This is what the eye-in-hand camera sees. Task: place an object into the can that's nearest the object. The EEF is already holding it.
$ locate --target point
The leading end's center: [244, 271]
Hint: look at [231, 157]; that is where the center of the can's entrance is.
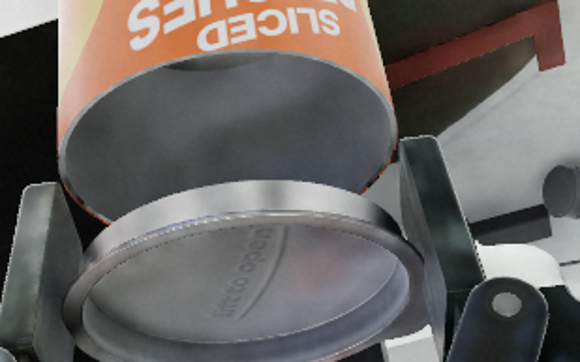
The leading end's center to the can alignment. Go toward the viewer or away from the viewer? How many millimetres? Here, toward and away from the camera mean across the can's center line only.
9 mm toward
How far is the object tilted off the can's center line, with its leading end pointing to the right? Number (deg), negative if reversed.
0.8
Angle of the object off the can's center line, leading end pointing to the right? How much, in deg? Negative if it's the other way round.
0.8
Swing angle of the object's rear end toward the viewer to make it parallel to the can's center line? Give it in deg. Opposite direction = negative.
-1.1
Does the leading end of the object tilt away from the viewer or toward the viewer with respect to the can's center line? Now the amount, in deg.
1.1° away
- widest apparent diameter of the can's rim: 324 px
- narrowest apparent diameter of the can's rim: 184 px
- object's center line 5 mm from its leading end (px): [247, 295]
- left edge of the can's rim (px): [67, 177]
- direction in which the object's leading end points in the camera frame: [-0.12, -0.81, 0.57]
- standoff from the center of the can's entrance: 20 mm
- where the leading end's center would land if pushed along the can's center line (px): [233, 183]
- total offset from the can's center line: 9 mm
